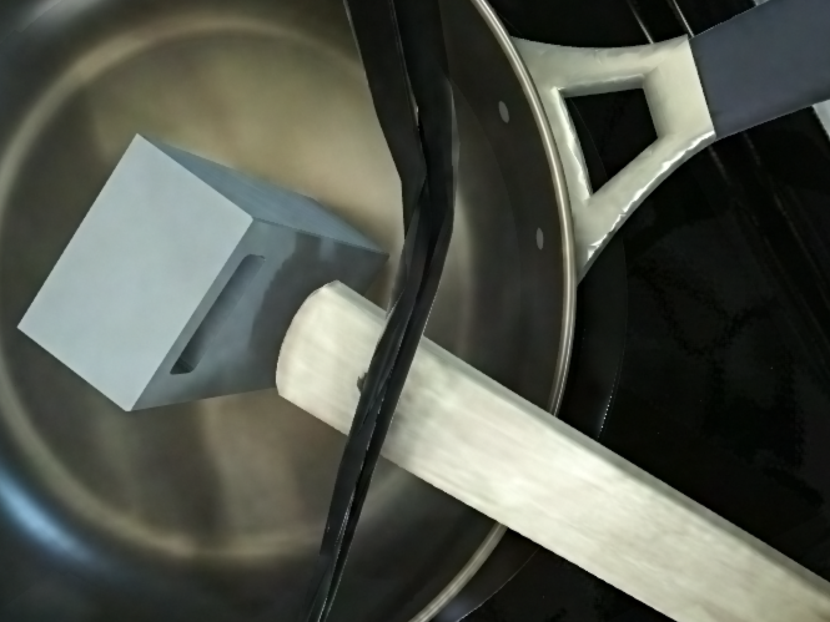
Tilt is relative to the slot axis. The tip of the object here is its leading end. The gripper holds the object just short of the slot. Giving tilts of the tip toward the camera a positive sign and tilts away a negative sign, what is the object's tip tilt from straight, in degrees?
+4°
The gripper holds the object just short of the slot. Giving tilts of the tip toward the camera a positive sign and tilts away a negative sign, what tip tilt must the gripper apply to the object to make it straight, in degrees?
-4°
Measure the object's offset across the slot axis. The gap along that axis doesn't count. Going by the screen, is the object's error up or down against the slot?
The error is up on the screen.
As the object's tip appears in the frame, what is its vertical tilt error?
Tip tilted down
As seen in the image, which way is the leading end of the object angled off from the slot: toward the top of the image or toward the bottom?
bottom
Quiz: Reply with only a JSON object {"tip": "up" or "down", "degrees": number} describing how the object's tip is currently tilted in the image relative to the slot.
{"tip": "down", "degrees": 6}
